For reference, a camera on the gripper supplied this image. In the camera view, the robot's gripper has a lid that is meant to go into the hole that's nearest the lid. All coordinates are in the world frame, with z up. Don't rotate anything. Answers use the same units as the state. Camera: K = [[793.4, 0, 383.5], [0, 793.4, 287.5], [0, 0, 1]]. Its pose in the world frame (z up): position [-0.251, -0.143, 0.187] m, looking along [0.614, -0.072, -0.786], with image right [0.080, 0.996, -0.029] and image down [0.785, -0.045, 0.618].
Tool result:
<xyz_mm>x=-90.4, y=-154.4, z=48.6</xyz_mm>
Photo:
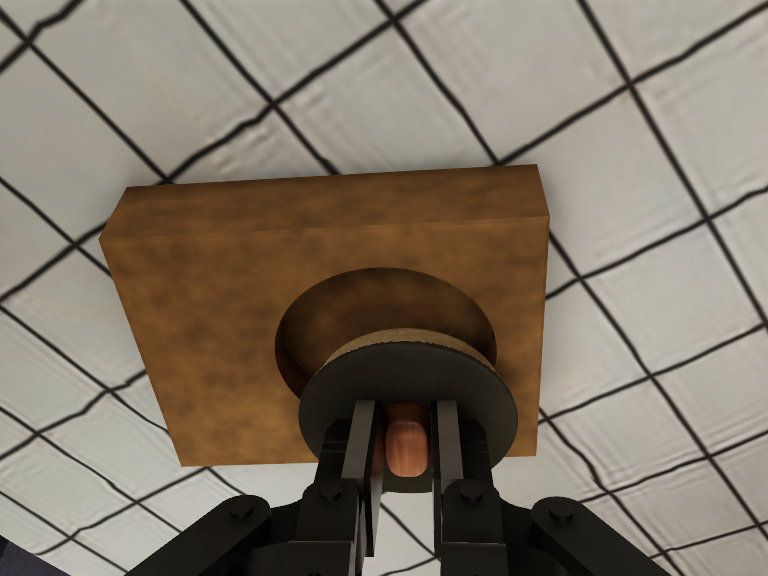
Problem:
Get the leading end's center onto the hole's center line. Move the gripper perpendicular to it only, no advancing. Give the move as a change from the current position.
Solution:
x=-12.8, y=-5.6, z=0.0
